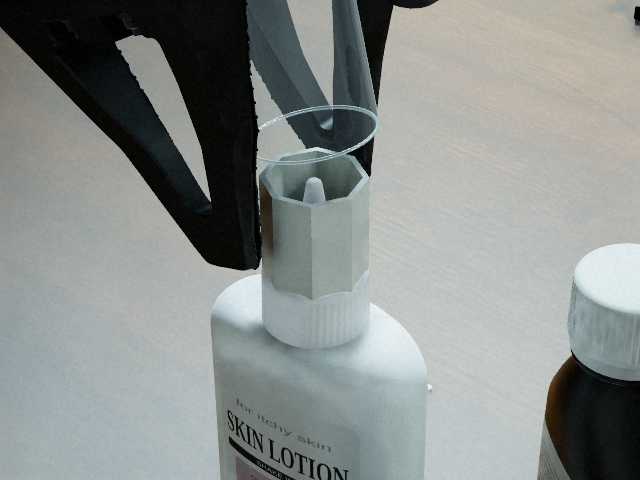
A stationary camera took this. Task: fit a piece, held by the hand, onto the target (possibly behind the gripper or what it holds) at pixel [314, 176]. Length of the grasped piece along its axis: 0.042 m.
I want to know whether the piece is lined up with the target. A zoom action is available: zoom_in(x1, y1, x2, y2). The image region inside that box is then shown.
zoom_in(140, 0, 480, 340)
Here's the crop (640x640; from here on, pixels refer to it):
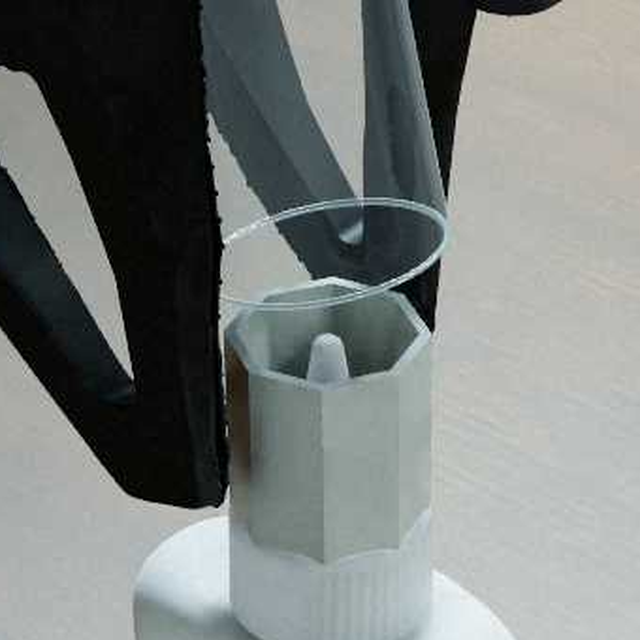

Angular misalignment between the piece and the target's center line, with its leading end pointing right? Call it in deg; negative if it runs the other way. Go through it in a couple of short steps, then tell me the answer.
Leading end at (325, 255)
30 mm back along its center line: (279, 21)
If it were straight, that would be at (322, 33)
The difference has a component of 42.9 px left
At about 8.61 px/mm, that's 42.9 / 8.61 = 5.0 mm
Its tail end leans asin(5.0 / 30) = 10° that way, so its leading end points right
So: 10

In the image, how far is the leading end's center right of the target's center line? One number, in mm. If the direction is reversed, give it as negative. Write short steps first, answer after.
Leading end at (325, 255), target at (327, 332)
Gap along the axis ≈ 11.6 mm
Pushed straight on, it lands at (326, 335)
Its miss has a component of 1.4 px left
Scale that way ≈ 8.11 px/mm
Offset = 1.4 / 8.11 = 0.2 mm
So: -0.2

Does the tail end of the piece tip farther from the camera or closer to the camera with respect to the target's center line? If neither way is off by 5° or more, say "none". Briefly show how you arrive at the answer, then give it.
If it were straight, the piece would be seen about 58° from end-on
It's seen about 67° from end-on
Its tail end leans 67 - 58 = 9° farther from the camera, so its leading end points closer to the camera
So: farther

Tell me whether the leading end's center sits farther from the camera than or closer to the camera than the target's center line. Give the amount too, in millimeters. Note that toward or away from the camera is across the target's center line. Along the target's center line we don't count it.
0.7 mm closer

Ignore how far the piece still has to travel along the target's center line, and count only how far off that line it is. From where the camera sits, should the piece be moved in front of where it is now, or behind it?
behind
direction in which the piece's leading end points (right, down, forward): [0.18, 0.88, 0.44]
